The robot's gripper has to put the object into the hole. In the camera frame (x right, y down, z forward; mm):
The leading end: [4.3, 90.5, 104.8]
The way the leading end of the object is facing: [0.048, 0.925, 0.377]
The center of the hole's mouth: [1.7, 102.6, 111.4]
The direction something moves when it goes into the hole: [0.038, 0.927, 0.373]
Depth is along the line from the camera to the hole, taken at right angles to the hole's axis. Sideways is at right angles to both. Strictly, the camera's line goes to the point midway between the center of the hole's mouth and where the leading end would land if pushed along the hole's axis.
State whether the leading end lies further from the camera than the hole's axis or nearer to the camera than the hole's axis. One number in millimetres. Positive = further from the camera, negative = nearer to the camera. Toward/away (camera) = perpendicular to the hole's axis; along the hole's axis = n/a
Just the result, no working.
-1.7

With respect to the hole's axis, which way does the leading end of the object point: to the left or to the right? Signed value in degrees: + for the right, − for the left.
1

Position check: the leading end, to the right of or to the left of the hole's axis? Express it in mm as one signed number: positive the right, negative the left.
3.1
